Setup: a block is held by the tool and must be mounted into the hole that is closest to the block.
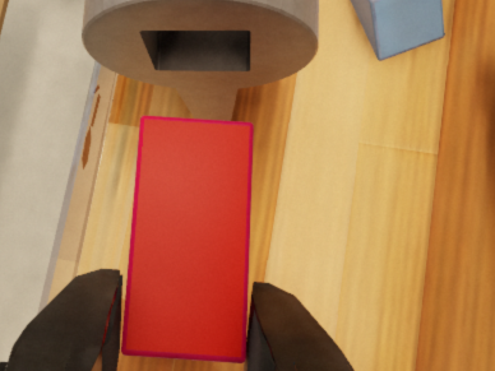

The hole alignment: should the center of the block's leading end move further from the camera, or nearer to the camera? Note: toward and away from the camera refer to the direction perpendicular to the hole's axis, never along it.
Further
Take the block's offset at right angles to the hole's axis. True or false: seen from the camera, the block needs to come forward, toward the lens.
False
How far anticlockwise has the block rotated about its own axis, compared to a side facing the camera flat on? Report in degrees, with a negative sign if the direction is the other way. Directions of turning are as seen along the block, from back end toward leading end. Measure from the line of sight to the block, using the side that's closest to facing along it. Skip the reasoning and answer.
-1.6
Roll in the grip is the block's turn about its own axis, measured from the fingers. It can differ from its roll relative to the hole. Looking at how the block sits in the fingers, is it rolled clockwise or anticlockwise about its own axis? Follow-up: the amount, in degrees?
Clockwise, 0.2 degrees
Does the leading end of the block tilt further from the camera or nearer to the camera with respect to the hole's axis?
Further
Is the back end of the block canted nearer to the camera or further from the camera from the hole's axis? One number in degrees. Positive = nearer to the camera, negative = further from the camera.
3.0
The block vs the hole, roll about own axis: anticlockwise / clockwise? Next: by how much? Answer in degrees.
Clockwise, 7.6 degrees
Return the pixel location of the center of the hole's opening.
(198, 52)
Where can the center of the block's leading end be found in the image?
(194, 134)
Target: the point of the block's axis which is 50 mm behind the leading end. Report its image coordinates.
(183, 316)
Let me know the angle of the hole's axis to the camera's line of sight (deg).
67.5 degrees
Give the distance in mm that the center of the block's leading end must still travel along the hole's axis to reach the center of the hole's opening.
25.7 mm
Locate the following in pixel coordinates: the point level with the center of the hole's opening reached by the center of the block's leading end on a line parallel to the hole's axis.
(199, 48)
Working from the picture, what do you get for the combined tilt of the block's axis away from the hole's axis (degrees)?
3.0 degrees
